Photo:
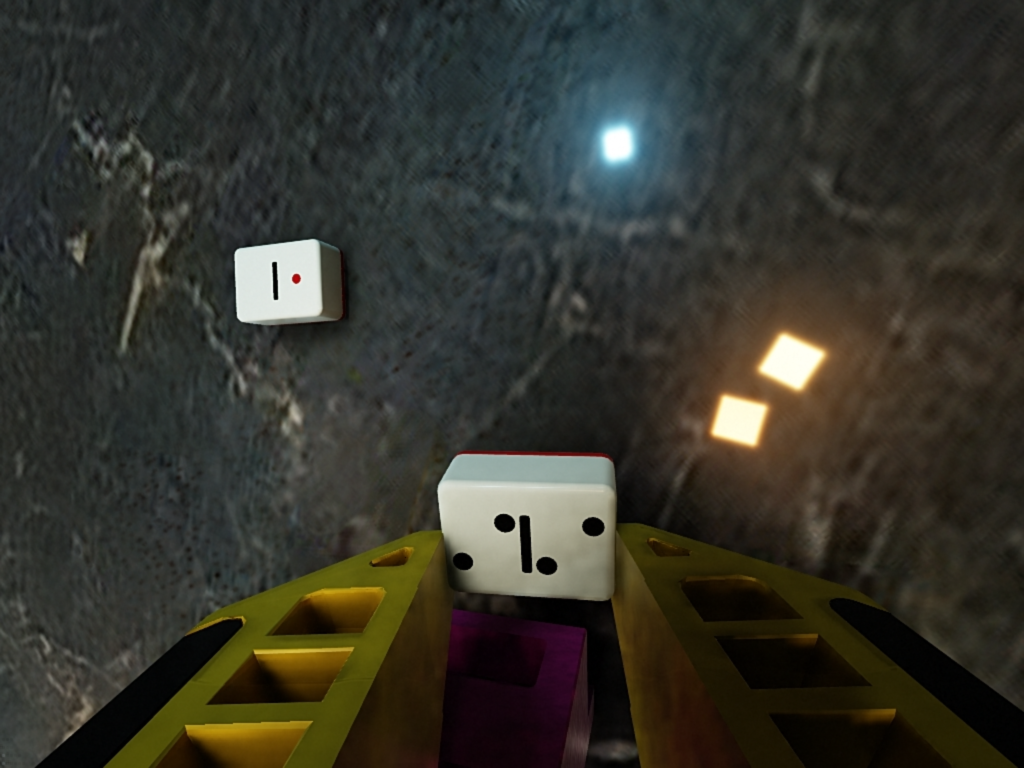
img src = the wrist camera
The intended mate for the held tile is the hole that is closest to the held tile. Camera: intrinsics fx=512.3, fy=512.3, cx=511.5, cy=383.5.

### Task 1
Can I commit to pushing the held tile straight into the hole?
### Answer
No. Tilt the held tile's tail end 5 deg away from the viewer, pivoting on its leading end. Turn it 6 deg clockwise, as seen from its tail end. Shift the held tile 12.3 mm to the left and 14.2 mm away from the viewer. Then push it straight in.
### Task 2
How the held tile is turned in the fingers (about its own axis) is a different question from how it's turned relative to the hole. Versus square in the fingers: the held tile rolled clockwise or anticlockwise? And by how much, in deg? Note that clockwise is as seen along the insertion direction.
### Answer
Clockwise, 8 deg
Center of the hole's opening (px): (475, 651)
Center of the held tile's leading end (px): (533, 574)
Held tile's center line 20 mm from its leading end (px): (528, 475)
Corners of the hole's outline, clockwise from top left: (427, 621), (548, 639), (534, 688), (399, 664)
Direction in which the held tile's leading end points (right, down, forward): [0.05, 0.95, 0.30]
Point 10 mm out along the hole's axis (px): (472, 611)
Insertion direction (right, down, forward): [0.04, 0.97, 0.22]
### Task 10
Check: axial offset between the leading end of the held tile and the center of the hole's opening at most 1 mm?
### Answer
No
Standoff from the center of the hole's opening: 27.5 mm
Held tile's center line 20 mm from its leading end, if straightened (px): (528, 471)
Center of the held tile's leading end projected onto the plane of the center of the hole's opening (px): (538, 700)
